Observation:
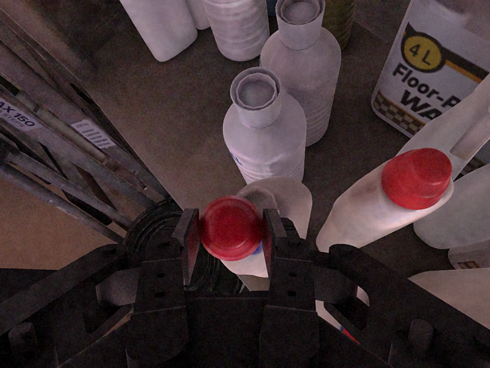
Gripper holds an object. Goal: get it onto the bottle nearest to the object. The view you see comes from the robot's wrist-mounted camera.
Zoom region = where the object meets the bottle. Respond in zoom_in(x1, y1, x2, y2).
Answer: zoom_in(120, 140, 280, 300)
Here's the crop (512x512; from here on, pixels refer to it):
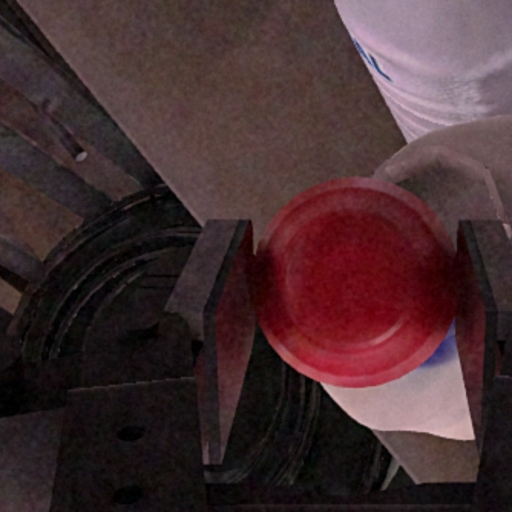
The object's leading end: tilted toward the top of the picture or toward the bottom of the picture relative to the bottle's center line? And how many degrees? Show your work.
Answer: Leading end at (356, 280)
20 mm back along its center line: (351, 280)
If it were straight, that would be at (328, 260)
The difference has a component of 20.5 px toward the bottom of the picture
At about 6.7 px/mm, that's 20.5 / 6.7 = 3.1 mm
Its rear end leans asin(3.1 / 20) = 9° that way, so its leading end points toward the top of the picture
So: 9° up
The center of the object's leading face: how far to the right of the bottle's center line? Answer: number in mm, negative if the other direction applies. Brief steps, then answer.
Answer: Leading end at (356, 280), bottle at (428, 217)
Gap along the axis ≈ 13.2 mm
Pushed straight on, it lands at (370, 292)
Its miss has a component of 58.0 px to the left
Scale that way ≈ 5.42 px/mm
Offset = 58.0 / 5.42 = 10.7 mm
So: -10.7
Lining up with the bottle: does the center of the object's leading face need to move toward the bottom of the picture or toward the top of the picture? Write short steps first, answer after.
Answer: Leading end at (356, 280), bottle at (428, 217)
Gap along the axis ≈ 13.2 mm
Pushed straight on, it lands at (370, 292)
Its miss has a component of 73.4 px toward the bottom of the picture
Scale that way ≈ 5.44 px/mm
Offset = 73.4 / 5.44 = 13.5 mm
So: up
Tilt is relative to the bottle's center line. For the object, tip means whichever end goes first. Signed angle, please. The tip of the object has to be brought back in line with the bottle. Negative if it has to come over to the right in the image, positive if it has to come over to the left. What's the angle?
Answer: -10°
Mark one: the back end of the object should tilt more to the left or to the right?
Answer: left
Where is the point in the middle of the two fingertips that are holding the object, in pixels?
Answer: (354, 289)
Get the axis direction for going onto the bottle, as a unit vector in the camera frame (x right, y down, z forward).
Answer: [0.16, 0.29, 0.94]
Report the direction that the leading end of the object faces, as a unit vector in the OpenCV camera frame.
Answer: [-0.01, 0.14, 0.99]
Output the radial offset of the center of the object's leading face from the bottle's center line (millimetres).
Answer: 17.2
